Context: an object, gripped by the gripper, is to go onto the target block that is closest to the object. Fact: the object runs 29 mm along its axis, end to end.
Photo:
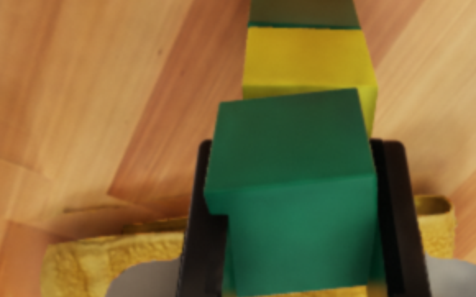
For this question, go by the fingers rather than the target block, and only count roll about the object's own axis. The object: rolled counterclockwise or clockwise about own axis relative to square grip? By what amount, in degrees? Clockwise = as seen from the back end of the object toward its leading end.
counterclockwise, 8°
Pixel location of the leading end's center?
(295, 149)
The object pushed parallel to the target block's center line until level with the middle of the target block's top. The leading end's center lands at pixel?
(295, 142)
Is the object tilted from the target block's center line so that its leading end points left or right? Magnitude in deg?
0°
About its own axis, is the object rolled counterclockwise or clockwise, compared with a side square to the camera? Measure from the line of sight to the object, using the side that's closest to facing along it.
counterclockwise
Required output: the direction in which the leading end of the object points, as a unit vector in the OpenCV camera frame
[-0.05, -0.66, 0.75]
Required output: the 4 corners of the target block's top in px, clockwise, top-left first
(241, 83), (380, 86), (364, 190), (246, 190)
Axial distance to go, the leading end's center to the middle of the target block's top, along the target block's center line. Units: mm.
2.7 mm
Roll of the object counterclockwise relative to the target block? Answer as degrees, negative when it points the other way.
8
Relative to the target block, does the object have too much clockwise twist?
No.
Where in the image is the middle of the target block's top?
(308, 142)
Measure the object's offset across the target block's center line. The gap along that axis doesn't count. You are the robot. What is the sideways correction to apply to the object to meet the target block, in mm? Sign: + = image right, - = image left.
+2.9 mm
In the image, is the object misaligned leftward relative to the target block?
Yes
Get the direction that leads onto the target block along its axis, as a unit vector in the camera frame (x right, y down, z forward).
[-0.06, -0.66, 0.75]
